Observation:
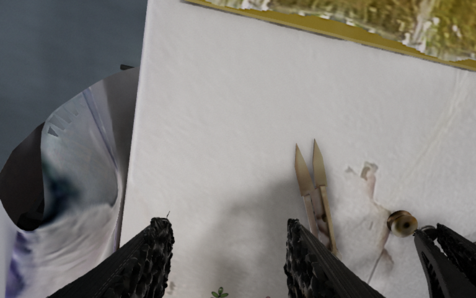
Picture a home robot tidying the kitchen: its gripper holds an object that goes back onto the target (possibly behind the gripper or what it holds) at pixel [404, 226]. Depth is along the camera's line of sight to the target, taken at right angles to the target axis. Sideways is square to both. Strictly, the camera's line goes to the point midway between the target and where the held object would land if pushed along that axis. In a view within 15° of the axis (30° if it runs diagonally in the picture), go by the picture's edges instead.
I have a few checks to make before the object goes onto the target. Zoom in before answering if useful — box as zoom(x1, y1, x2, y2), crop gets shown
zoom(360, 160, 460, 260)
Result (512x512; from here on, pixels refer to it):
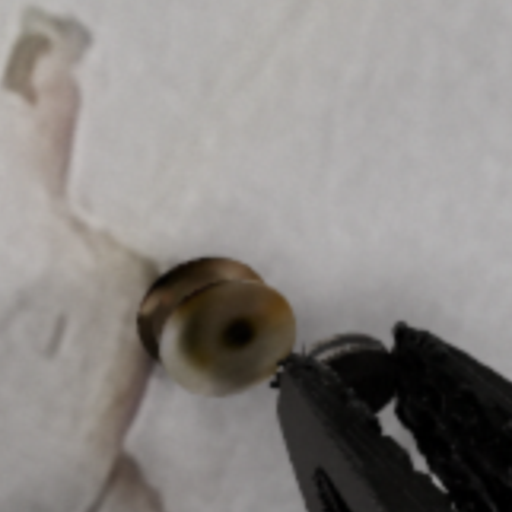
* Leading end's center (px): [334, 371]
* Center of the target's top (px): [229, 340]
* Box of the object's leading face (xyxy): [282, 331, 386, 409]
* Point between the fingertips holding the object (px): [342, 361]
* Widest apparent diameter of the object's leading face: 110 px
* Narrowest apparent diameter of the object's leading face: 68 px
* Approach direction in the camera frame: [0.00, -0.30, 0.95]
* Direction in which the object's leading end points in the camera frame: [-0.05, -0.45, 0.89]
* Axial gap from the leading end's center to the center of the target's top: 16 mm
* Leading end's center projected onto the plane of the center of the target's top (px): [276, 319]
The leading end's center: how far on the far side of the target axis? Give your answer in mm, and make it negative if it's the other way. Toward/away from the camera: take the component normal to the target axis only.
3
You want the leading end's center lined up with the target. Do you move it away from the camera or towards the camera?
Towards
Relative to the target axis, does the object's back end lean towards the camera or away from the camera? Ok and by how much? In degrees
Away, 9 degrees
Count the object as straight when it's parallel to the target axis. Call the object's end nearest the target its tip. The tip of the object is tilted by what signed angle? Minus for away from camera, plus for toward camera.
+9°
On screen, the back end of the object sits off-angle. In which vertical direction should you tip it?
Up
